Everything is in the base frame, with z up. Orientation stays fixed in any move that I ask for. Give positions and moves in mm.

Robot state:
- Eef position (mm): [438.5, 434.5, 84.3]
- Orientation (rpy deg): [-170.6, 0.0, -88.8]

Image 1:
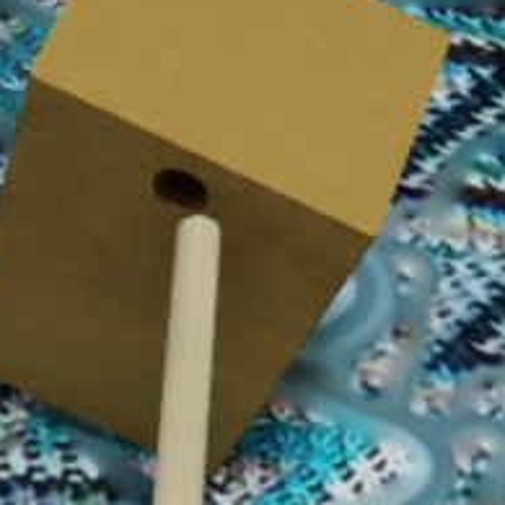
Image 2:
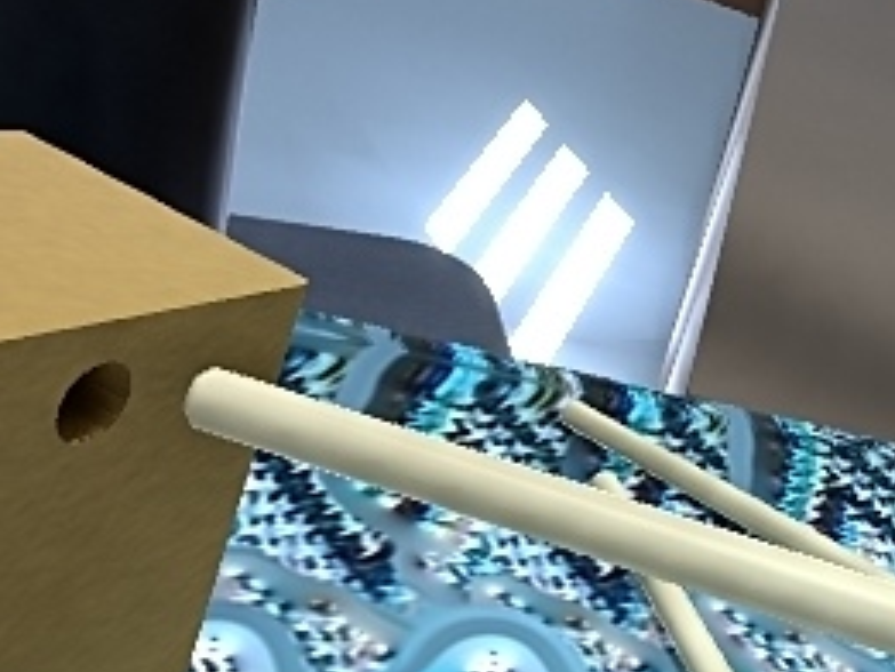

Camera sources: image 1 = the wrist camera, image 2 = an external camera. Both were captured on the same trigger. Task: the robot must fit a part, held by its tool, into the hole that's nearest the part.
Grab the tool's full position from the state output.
[438.5, 434.5, 84.3]
